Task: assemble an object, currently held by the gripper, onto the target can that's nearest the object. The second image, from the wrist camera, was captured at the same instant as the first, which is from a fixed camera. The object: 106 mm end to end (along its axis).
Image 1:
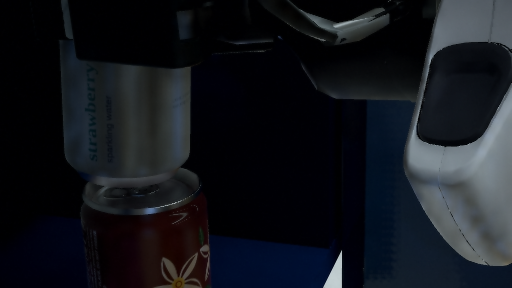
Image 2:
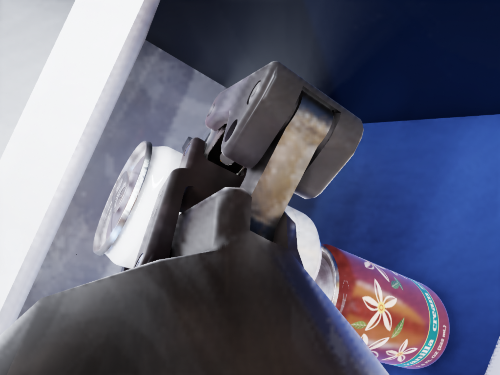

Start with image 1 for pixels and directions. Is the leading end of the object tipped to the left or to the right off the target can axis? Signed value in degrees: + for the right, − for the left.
-4
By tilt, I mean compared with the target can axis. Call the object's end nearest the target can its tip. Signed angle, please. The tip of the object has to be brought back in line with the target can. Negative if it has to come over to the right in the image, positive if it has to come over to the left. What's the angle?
-4°
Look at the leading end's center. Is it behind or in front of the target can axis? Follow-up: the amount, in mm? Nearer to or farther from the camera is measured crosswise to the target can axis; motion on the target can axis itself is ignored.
Behind, 15.0 mm
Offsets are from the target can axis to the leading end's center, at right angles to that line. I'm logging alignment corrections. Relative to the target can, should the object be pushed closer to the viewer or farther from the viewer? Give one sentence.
It should be pushed closer to the viewer.
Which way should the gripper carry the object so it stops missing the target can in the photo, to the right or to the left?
It should carry it to the right.
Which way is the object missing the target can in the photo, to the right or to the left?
It's missing it to the left.
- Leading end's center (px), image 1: (128, 169)
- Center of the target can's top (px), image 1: (142, 185)
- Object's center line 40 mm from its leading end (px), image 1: (126, 86)
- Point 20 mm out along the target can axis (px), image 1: (139, 143)
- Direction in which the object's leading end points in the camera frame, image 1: [-0.04, 0.94, 0.34]
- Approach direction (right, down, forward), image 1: [0.03, 0.94, 0.34]
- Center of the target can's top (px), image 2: (300, 287)
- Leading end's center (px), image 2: (293, 261)
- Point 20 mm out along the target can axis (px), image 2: (272, 278)
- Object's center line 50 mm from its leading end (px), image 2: (223, 234)
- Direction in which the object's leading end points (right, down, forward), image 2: [0.79, 0.39, 0.47]
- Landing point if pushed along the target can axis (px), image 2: (296, 262)
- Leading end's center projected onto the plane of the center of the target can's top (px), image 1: (128, 174)
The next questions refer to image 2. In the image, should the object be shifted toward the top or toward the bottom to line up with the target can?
Toward the bottom
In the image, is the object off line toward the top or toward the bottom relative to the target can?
Toward the top
